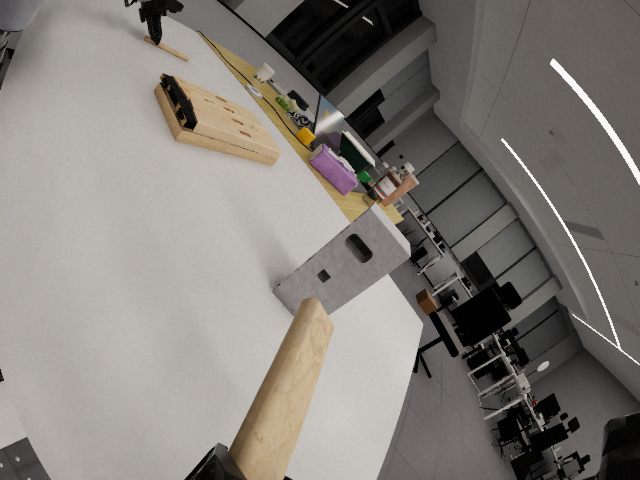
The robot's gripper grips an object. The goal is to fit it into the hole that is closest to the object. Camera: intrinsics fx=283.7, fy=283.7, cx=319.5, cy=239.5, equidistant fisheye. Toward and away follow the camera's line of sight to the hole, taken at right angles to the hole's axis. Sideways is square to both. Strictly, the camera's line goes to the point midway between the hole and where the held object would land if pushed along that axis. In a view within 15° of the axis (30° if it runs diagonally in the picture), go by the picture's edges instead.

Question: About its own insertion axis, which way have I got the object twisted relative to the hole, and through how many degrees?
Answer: Clockwise, through 20 degrees.
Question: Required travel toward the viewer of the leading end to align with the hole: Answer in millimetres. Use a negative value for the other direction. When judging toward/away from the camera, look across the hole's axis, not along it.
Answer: 0
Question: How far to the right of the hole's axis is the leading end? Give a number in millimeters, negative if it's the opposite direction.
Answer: 0
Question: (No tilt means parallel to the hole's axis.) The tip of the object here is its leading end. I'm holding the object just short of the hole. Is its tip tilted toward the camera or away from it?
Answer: Toward the camera.
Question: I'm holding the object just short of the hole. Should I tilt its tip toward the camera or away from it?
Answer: Away from the camera.
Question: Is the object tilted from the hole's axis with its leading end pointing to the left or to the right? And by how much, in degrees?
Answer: 7 degrees left
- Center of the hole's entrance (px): [358, 248]
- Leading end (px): [318, 314]
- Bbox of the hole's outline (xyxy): [342, 231, 374, 265]
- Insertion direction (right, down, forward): [0.28, -0.24, 0.93]
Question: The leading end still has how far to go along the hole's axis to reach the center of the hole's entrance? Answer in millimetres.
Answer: Unclear from this far: roughly 108 to 136 mm. A closer look would help.
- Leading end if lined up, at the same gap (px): [319, 315]
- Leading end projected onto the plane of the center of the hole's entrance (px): [358, 248]
